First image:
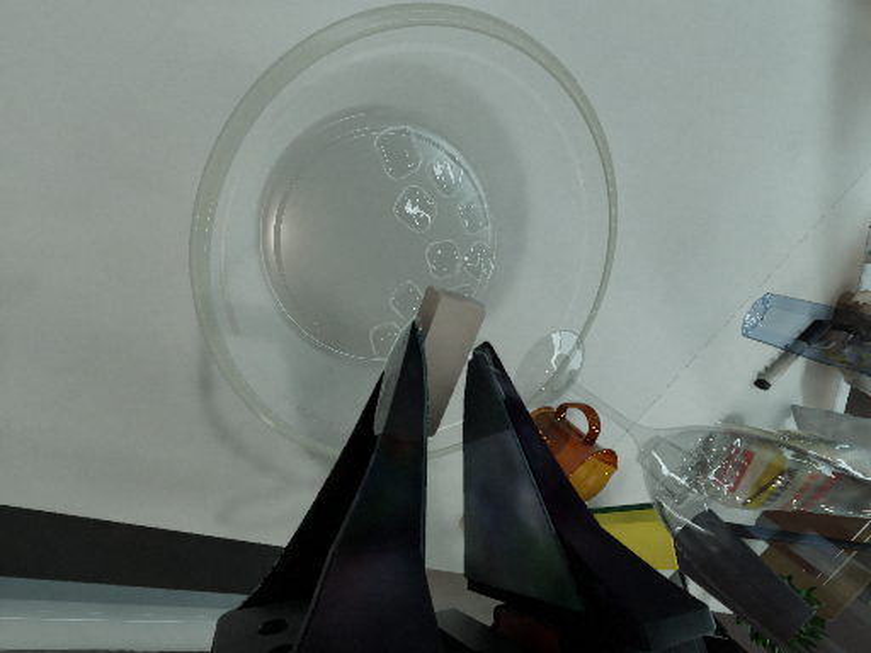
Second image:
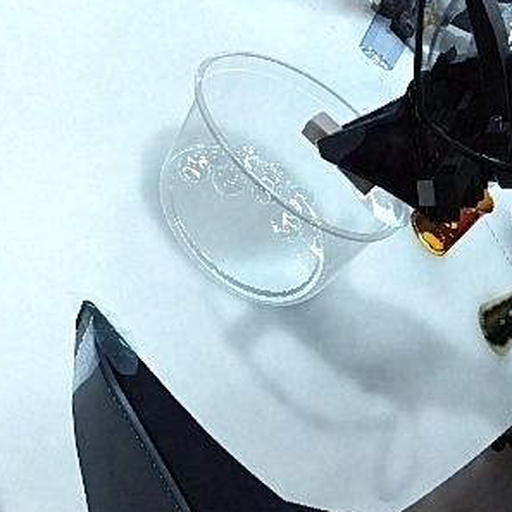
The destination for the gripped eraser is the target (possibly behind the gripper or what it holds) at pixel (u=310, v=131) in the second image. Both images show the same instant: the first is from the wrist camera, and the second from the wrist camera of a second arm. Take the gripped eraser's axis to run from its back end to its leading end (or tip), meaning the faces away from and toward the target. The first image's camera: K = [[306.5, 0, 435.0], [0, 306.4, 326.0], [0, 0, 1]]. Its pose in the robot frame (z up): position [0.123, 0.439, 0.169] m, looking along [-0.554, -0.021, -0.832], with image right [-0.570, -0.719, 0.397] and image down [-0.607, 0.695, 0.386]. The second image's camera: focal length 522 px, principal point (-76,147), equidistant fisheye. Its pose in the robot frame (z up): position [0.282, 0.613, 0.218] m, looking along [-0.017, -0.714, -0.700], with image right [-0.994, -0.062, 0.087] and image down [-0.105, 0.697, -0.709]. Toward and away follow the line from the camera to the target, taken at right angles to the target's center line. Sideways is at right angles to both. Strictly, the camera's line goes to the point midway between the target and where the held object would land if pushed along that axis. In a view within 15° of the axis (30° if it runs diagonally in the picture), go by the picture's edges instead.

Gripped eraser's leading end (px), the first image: (427,358)
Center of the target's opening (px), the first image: (458,296)
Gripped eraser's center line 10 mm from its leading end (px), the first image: (436,372)
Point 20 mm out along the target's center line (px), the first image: (489,316)
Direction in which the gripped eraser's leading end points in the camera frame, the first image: [-0.34, -0.36, 0.87]
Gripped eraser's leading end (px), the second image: (339,158)
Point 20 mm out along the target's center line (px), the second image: (327,104)
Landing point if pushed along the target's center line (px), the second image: (336,162)
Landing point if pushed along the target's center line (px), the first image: (424,354)

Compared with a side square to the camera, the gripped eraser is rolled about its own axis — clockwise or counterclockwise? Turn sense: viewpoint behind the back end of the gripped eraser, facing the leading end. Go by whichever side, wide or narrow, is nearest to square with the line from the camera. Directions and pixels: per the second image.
Clockwise

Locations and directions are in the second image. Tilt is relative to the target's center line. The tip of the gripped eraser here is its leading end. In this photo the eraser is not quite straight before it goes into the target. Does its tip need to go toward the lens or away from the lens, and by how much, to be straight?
Toward the lens, 4°
